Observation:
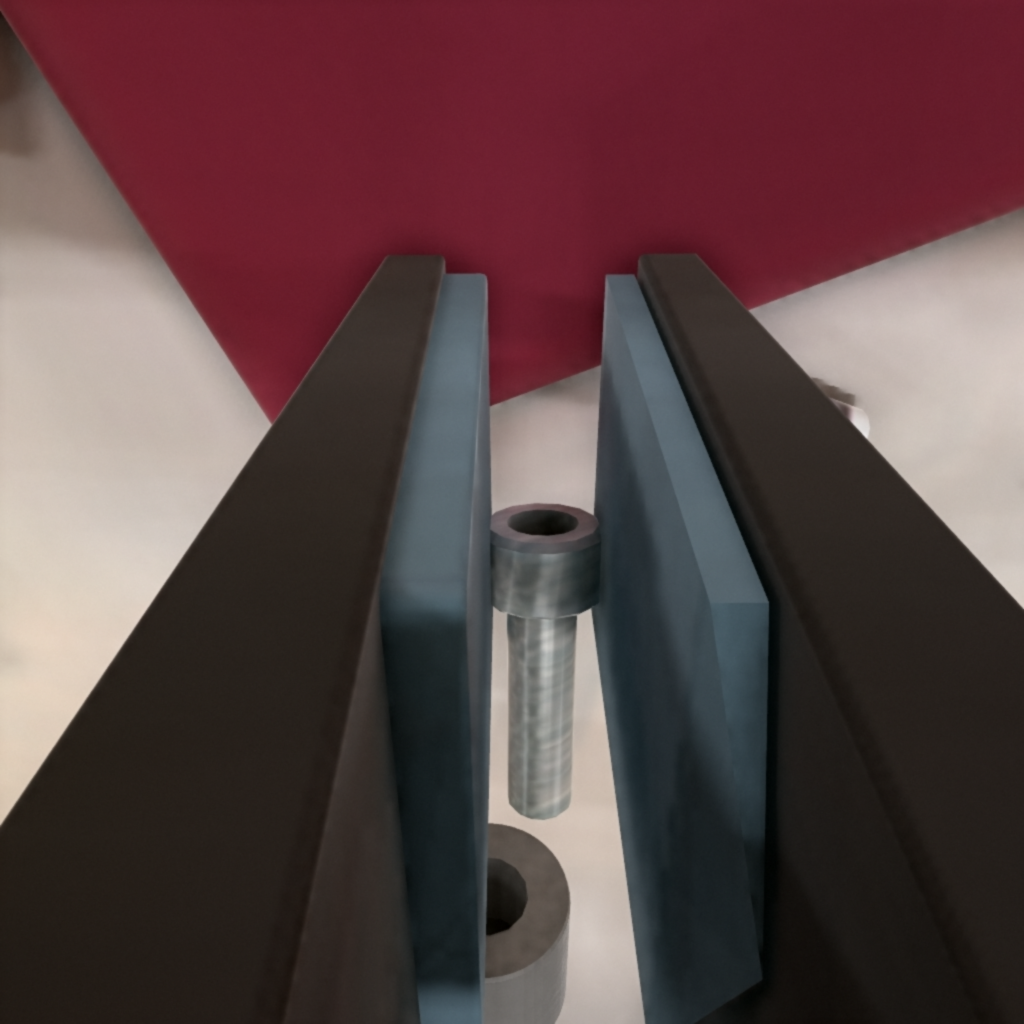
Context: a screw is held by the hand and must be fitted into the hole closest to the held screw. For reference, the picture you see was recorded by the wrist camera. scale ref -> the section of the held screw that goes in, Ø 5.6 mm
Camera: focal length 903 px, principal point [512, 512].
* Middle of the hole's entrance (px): [485, 894]
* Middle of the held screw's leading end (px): [539, 801]
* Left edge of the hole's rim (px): [442, 895]
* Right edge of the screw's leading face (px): [572, 801]
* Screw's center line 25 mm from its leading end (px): [542, 534]
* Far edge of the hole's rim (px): [486, 856]
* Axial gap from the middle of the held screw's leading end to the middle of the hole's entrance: 0.0145 m
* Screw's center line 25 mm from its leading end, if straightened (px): [544, 578]
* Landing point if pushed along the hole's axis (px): [538, 896]

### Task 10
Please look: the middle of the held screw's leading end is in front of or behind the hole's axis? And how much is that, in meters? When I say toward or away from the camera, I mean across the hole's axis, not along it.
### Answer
In front, 0.0003 m

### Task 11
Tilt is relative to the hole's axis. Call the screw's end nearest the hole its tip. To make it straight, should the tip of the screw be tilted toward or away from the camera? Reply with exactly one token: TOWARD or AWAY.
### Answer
AWAY

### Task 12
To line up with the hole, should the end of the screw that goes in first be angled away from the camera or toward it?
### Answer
away
